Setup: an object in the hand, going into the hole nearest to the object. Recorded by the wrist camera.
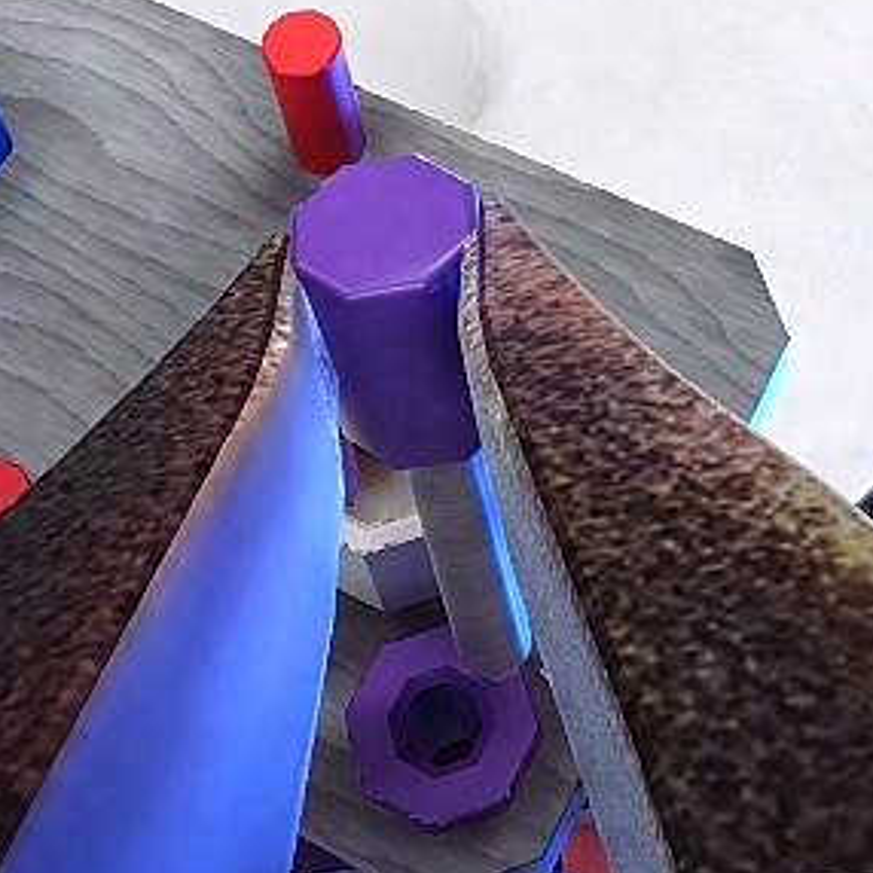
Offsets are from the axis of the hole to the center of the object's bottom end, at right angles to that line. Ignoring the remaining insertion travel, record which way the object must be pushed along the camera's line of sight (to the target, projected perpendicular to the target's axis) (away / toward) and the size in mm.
Toward, 1.6 mm
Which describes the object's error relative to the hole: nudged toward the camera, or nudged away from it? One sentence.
It's nudged away from the camera.
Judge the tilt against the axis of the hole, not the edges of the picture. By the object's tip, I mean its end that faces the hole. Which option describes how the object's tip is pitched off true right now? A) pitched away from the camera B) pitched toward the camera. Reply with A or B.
B
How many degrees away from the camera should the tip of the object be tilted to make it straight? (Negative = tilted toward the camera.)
14°
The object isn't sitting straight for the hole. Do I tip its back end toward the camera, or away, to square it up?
Toward
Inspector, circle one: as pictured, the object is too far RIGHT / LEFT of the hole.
Right
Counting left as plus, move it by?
7.0 mm
